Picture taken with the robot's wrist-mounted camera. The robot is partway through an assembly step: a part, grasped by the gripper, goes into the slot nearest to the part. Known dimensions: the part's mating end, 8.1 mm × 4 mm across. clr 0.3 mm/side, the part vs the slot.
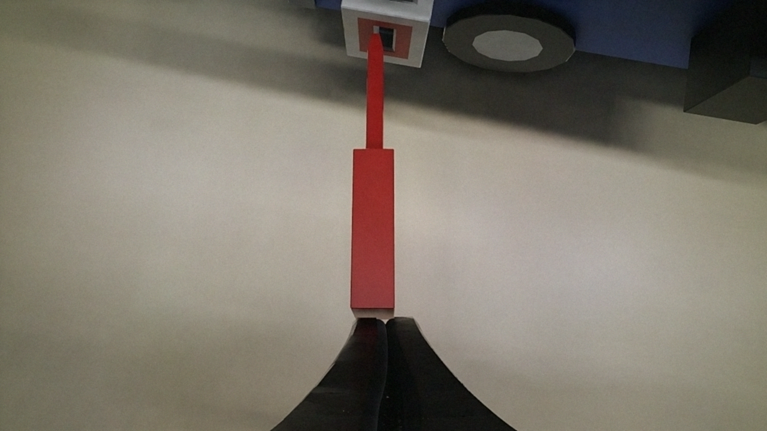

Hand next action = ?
Swing the part's tail end 9° to the left and 12° further from the camera, pivoting on its leading end. Roll it 3° clockwise, as seen from its tail end. Move the part 0.22 cm to the right and 0.36 cm further from the camera. Then push it straight in.

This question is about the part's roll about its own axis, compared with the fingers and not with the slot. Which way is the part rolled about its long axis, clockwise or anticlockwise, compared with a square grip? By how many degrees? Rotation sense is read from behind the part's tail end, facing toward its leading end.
anticlockwise, 1°

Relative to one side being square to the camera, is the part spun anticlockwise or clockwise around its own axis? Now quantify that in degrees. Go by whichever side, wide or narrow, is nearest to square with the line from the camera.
anticlockwise, 1°

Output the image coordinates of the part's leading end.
(375, 39)

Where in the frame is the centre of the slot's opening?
(384, 39)

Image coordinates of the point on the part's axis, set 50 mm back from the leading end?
(374, 223)

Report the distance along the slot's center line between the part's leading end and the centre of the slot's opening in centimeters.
0.20 cm

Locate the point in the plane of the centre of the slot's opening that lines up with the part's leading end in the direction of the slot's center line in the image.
(377, 32)
